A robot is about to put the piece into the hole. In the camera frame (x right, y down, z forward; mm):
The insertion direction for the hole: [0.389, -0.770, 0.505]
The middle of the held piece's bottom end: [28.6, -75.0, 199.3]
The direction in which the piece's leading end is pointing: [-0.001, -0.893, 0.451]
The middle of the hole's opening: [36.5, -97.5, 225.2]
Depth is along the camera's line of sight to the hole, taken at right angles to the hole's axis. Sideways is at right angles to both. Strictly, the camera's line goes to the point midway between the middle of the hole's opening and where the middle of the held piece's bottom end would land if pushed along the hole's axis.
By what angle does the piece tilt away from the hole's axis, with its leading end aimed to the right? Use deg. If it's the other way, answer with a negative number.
-23.8
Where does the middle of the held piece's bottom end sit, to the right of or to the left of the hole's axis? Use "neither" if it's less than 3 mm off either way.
neither
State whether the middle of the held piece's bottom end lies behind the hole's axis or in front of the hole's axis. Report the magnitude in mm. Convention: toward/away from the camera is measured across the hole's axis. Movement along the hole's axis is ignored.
in front, 11 mm
